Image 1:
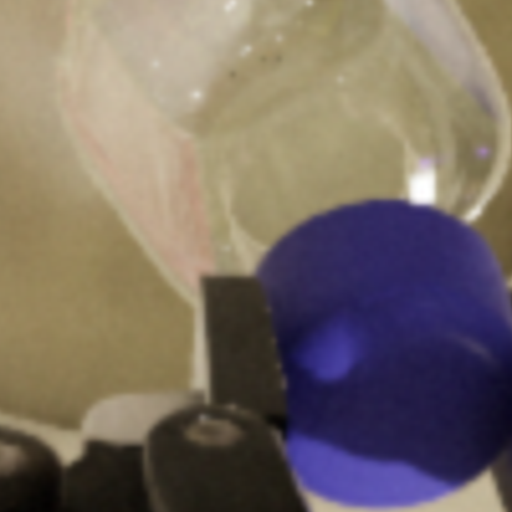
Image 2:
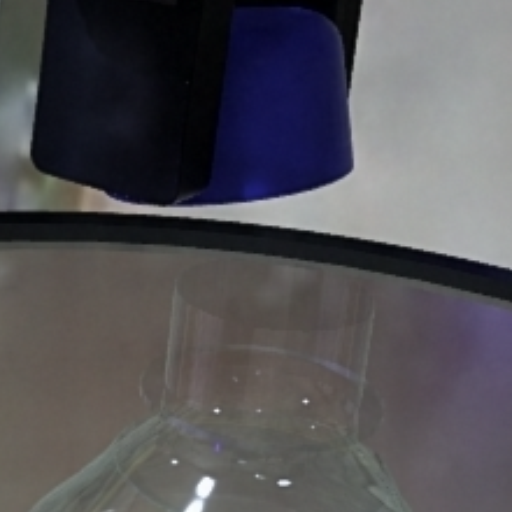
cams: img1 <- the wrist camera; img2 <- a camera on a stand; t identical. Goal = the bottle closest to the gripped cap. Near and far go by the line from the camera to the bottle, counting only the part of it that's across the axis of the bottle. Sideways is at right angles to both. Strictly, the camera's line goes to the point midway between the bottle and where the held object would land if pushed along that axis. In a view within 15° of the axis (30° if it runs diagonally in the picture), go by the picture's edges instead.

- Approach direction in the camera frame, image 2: [-0.06, 0.92, 0.38]
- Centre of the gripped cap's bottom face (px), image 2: (228, 180)

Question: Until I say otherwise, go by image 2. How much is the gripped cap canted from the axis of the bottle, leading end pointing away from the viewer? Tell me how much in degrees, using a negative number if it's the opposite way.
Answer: -7

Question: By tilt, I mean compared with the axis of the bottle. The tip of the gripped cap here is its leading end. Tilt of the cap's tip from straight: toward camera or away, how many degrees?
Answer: Toward, 7°
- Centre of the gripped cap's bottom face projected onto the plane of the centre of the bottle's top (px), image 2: (215, 286)
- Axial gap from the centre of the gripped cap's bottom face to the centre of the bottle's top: 14 mm
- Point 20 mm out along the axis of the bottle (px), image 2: (293, 143)
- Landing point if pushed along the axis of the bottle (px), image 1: (355, 267)
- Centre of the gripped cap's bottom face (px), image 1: (374, 311)
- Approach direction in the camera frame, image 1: [-0.02, -0.35, 0.94]

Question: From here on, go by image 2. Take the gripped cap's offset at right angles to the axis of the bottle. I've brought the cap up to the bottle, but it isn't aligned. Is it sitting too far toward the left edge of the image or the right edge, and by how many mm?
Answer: The left edge, 8 mm

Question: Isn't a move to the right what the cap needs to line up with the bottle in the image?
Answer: Yes
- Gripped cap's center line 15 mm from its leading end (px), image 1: (391, 393)
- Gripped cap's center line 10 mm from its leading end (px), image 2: (221, 101)
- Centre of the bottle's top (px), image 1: (332, 215)
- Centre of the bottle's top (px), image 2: (274, 293)

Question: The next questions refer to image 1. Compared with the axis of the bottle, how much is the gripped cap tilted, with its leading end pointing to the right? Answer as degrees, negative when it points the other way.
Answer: 6

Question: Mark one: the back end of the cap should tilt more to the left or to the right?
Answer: right
